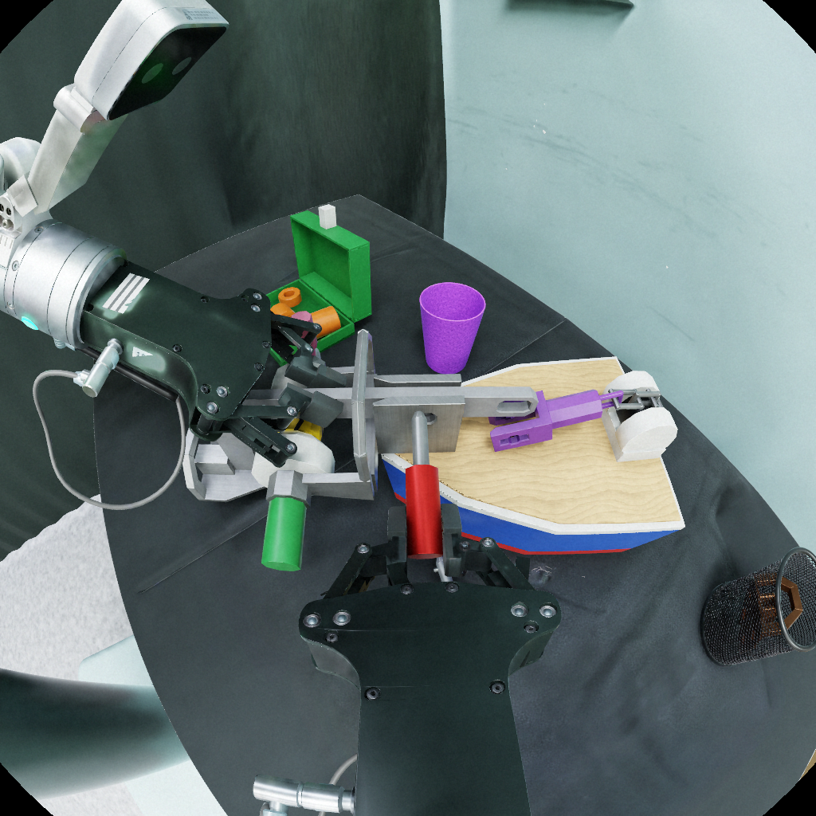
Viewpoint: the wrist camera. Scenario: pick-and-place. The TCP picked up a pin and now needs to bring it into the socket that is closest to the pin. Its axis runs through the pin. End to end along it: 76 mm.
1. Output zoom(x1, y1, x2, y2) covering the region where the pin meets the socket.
zoom(370, 370, 470, 470)
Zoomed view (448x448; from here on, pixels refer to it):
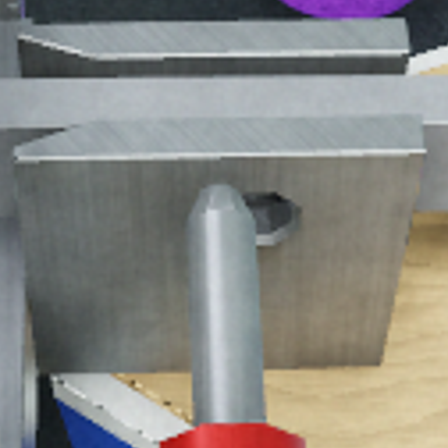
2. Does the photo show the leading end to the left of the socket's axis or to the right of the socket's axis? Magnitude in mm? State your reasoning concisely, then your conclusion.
Leading end at x=218, y=191, socket at x=257, y=219
Gap along the axis ≈ 3.0 mm
Pushed straight in, it lands at x=217, y=171
Its miss has a component of 37.0 px left
Scale that way ≈ 8.1 px/mm
Offset = 37.0 / 8.1 = 4.6 mm
So: 4.6 mm left
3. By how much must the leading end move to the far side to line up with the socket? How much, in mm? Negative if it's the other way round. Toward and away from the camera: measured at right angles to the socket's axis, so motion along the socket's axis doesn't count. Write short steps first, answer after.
Leading end at x=218, y=191, socket at x=257, y=219
Gap along the axis ≈ 3.0 mm
Pushed straight in, it lands at x=217, y=171
Its miss has a component of 50.4 px to the near side
Scale that way ≈ 4.78 px/mm
Offset = 50.4 / 4.78 = 10.5 mm
So: 10.5
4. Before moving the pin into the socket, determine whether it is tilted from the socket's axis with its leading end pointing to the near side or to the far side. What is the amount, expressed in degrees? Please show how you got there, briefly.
Leading end at x=218, y=191
30 mm back along its center line: x=229, y=422
If it were straight, that would be at x=229, y=410
The difference has a component of 12.8 px to the far side
At about 4.31 px/mm, that's 12.8 / 4.31 = 3.0 mm
Its back end leans asin(3.0 / 30) = 6° that way, so its leading end points to the near side
So: 6° to the near side
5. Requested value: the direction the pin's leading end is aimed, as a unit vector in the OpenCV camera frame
[-0.03, -0.85, 0.52]
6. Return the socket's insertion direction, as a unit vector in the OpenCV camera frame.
[-0.02, -0.80, 0.60]
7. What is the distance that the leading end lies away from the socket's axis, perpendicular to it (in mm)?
11.5
